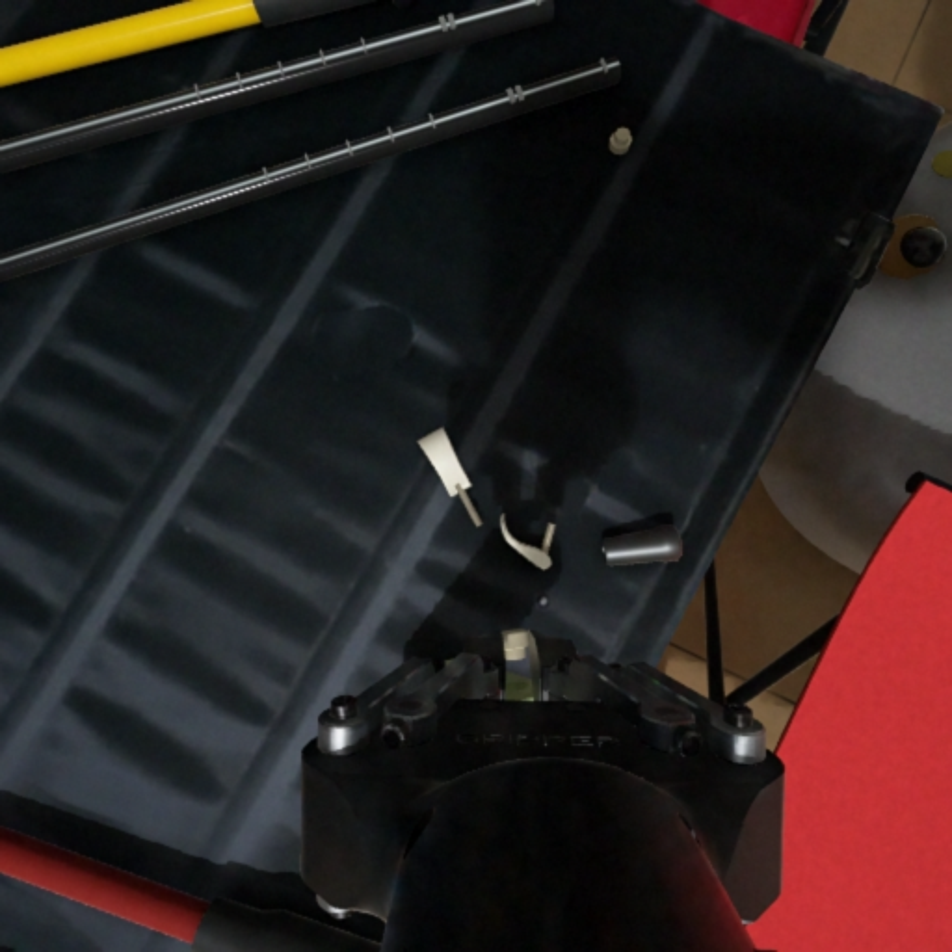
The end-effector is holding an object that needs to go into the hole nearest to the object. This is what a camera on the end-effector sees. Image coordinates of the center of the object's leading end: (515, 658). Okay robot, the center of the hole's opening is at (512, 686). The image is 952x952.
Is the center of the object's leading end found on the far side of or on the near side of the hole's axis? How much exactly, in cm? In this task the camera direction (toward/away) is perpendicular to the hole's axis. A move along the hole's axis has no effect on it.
Unclear from this view: probably between 1.20 cm to the near side and 0.10 cm to the far side. I'd look again from closer, or from another side.
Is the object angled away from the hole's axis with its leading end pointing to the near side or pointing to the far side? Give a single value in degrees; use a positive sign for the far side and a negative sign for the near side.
-2
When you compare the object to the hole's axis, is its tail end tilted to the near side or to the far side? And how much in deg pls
far side, 2°
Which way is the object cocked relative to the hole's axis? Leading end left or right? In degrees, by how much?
left, 1°
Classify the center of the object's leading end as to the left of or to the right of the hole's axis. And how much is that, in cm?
right, 0.26 cm
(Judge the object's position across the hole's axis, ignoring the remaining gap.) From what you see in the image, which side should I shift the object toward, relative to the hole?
The left
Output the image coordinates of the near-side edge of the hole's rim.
(513, 691)
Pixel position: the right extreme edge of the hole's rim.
(529, 684)
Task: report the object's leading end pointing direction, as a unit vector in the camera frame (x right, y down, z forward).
[0.11, 0.98, -0.15]
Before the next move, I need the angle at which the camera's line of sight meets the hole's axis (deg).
77°
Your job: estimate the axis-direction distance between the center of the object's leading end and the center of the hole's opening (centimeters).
1.23 cm
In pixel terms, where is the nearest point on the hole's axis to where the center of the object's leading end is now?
(508, 654)
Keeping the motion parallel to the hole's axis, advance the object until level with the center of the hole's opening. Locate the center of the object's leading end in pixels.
(520, 691)
